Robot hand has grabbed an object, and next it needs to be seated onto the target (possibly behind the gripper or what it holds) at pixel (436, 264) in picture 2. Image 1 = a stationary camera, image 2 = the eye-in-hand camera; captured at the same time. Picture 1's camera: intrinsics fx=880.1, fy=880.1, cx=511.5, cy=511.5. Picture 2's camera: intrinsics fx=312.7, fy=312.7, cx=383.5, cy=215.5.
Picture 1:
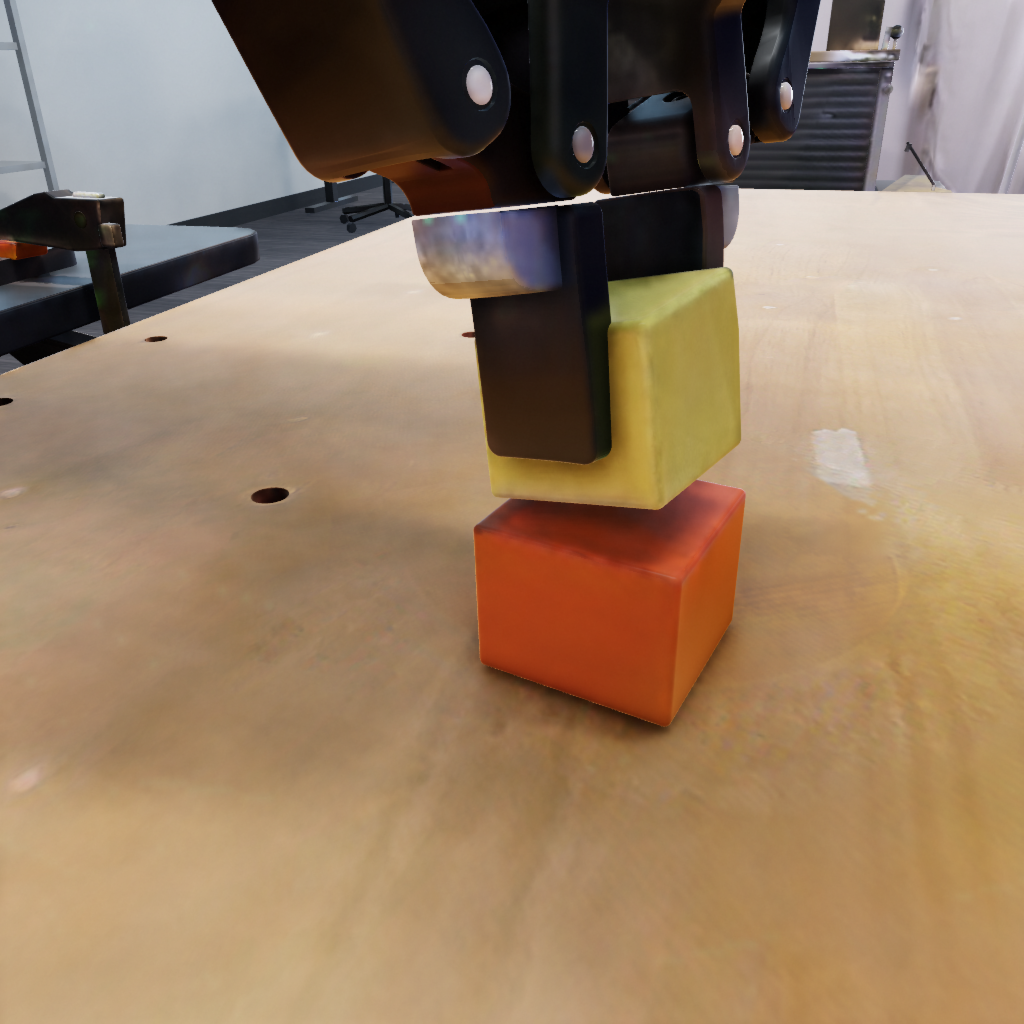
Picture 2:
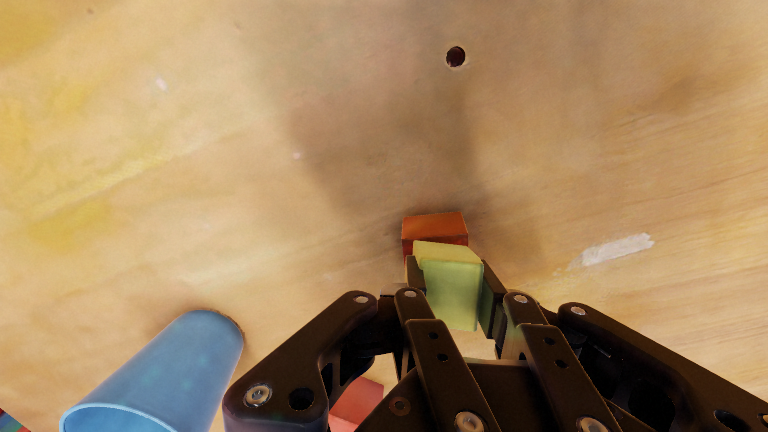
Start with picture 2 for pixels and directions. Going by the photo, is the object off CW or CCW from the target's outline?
It's off 9° CW.
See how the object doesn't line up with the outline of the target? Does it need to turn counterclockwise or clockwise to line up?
counterclockwise
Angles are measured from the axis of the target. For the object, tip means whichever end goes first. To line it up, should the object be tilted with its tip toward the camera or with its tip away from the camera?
Tilt it 13° with its tip toward the camera.
